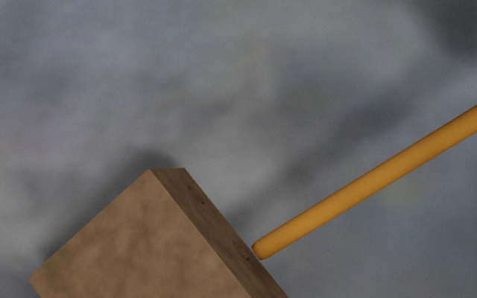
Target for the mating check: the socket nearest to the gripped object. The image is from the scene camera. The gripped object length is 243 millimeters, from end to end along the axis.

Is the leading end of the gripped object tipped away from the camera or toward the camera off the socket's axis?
toward
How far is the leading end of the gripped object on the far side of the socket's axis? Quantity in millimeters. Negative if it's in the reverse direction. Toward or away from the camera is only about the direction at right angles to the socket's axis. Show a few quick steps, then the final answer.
Leading end at (256, 253), socket at (240, 250)
Gap along the axis ≈ 3.2 mm
Pushed straight in, it lands at (248, 259)
Its miss has a component of 0.3 px away from the camera
Scale that way ≈ 0.86 px/mm
Offset = 0.3 / 0.86 = 0.3 mm
So: 0.3
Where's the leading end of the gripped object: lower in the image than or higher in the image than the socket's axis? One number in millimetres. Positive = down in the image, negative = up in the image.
3.6
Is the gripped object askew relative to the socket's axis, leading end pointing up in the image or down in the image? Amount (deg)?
up, 9°
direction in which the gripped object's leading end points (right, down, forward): [-0.84, 0.53, 0.12]
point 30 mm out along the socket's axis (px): (313, 189)
